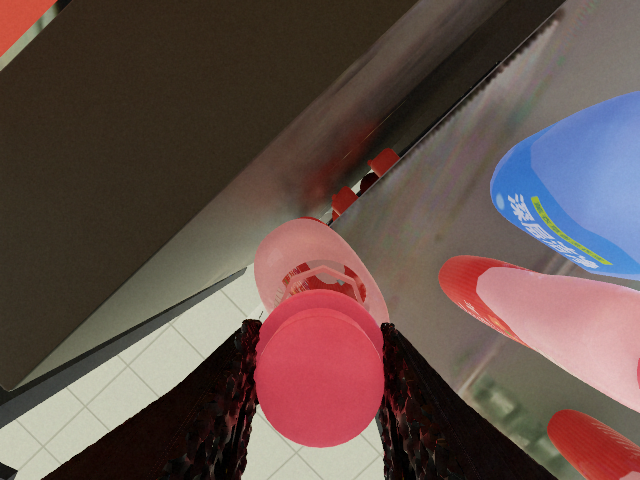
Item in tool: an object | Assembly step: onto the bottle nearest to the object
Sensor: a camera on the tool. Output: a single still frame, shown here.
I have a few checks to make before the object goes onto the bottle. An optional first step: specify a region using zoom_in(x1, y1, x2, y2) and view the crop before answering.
zoom_in(210, 210, 480, 480)
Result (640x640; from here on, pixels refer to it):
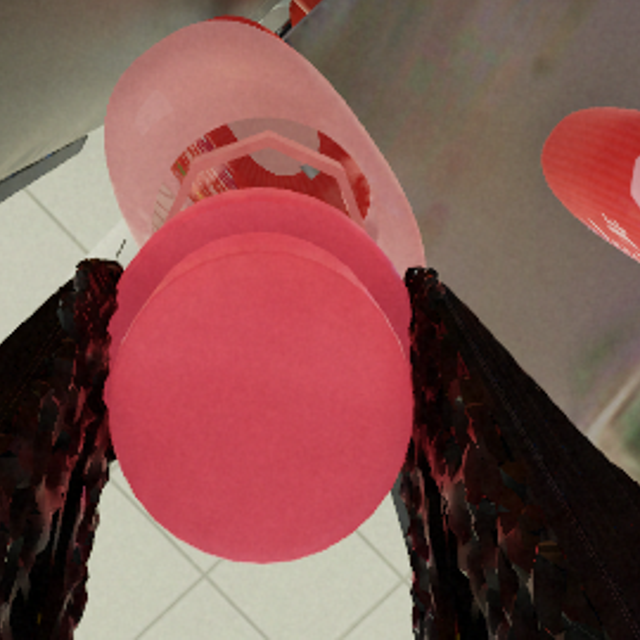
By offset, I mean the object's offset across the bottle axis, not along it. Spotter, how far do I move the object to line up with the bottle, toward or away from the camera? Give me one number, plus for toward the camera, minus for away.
+7.5 mm
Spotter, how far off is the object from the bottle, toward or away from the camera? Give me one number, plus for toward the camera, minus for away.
-7.5 mm
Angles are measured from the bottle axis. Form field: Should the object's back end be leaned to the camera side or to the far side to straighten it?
The back end should be leaned 7° to the far side.
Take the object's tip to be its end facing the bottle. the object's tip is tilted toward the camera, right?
no
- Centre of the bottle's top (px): (264, 243)
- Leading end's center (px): (260, 337)
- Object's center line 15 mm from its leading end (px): (260, 371)
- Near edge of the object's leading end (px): (259, 187)
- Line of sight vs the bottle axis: 14°
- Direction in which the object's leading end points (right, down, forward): [0.00, 0.09, 1.00]
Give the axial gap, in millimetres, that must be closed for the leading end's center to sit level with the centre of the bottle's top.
Unclear when looking along the axis: roughly 8 to 21 mm. A look from the side would help.
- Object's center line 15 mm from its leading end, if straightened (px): (260, 389)
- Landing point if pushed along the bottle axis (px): (260, 295)
